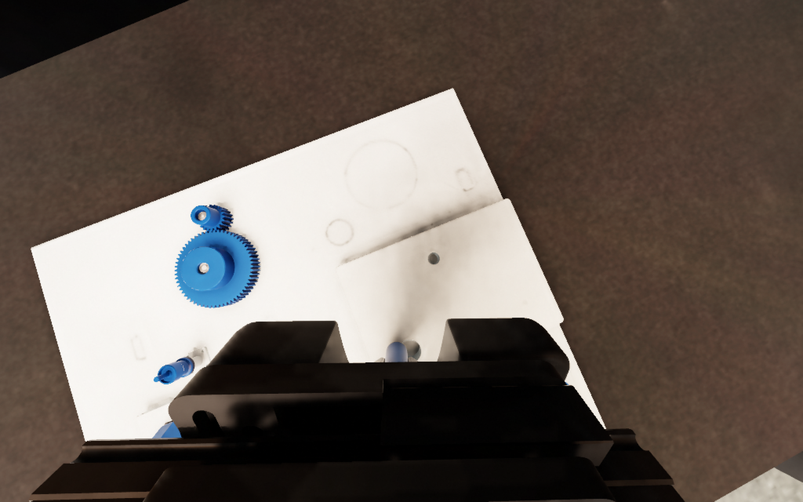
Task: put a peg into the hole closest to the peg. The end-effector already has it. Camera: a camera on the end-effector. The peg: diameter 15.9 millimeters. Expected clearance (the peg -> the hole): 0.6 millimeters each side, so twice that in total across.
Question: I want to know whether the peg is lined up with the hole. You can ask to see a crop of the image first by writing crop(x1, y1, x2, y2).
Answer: crop(350, 290, 450, 390)
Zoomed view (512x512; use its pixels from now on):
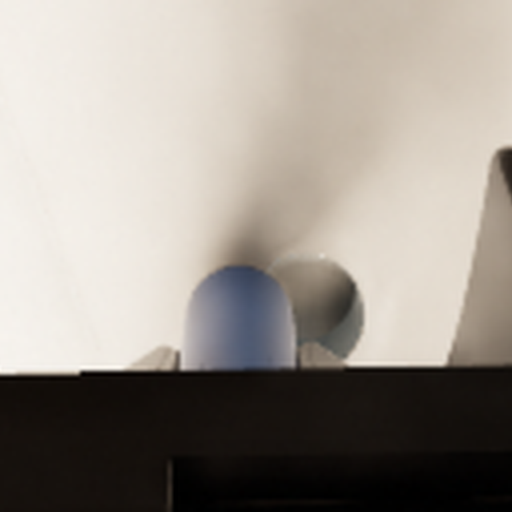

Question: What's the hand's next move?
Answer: Shift the peg 0.010 m to the right and 0.001 m away from the viewer. Then guide it straight in.
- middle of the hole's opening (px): [306, 314]
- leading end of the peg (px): [238, 319]
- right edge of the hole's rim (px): [364, 311]
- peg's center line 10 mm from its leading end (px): [238, 345]
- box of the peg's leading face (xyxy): [184, 263, 292, 375]
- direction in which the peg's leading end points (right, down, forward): [-0.02, 0.07, 1.00]
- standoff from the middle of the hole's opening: 0.002 m
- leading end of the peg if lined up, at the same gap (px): [307, 319]
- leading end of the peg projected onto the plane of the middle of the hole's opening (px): [238, 314]
